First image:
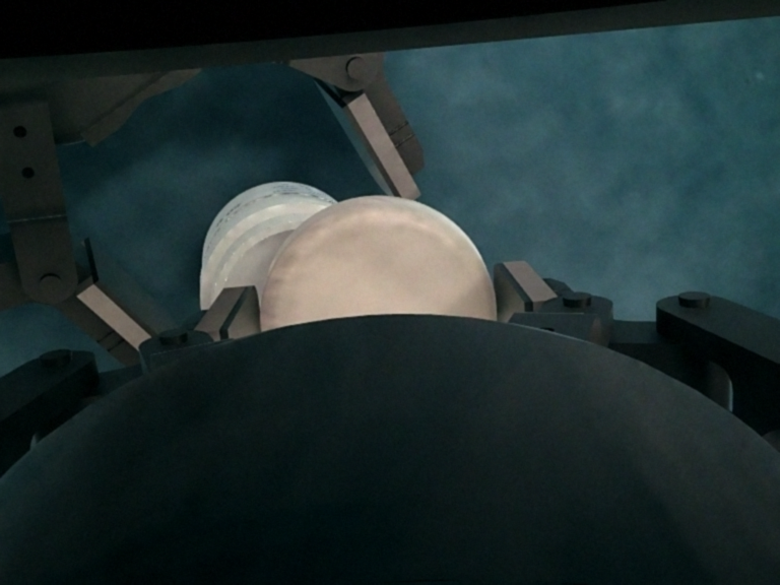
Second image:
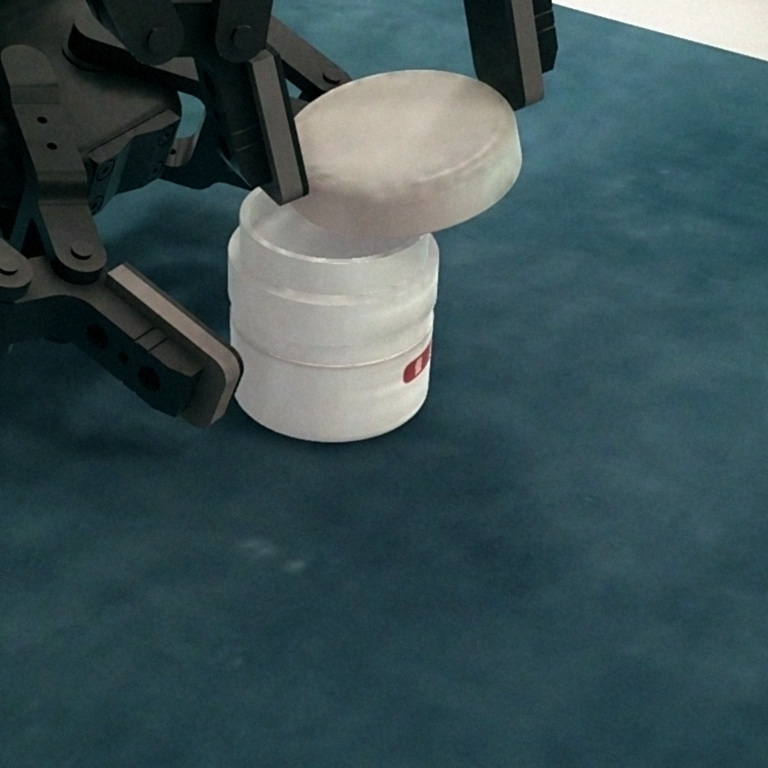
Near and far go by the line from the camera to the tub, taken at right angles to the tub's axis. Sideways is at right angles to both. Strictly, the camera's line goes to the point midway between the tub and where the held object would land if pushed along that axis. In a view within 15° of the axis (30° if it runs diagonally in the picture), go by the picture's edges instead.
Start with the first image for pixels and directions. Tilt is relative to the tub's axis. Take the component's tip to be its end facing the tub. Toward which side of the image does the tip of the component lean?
Right
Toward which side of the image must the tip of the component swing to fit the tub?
Left
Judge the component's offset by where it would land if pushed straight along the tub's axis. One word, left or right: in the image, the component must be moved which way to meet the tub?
left
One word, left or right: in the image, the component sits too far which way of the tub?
right
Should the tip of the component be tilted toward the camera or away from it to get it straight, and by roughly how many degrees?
Toward the camera, 5°
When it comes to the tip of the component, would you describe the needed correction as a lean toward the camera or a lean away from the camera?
Toward
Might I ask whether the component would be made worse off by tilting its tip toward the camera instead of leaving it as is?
No
